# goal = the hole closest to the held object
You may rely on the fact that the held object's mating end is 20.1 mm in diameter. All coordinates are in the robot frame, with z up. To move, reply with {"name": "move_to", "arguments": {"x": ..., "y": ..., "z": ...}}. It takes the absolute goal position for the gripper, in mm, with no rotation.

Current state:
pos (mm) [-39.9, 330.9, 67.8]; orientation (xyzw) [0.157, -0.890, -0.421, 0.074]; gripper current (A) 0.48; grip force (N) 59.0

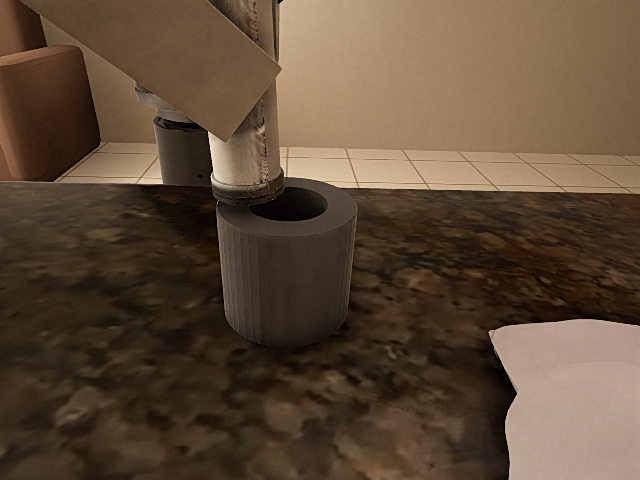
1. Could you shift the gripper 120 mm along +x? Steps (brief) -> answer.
Now at [-39.9, 330.9, 67.8]
Move by [120.0, 0.0, 0.0]
x: -39.9 + 120.0 = 80.1
y: 330.9 + 0.0 = 330.9
z: 67.8 + 0.0 = 67.8
Answer: {"name": "move_to", "arguments": {"x": 80.1, "y": 330.9, "z": 67.8}}

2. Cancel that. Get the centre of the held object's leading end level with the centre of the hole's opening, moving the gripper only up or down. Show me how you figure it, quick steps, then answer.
Now at [-39.9, 330.9, 67.8]
Move by [0.0, 0.0, -2.4]
x: -39.9 + 0.0 = -39.9
y: 330.9 + 0.0 = 330.9
z: 67.8 - 2.4 = 65.4
Answer: {"name": "move_to", "arguments": {"x": -39.9, "y": 330.9, "z": 65.4}}
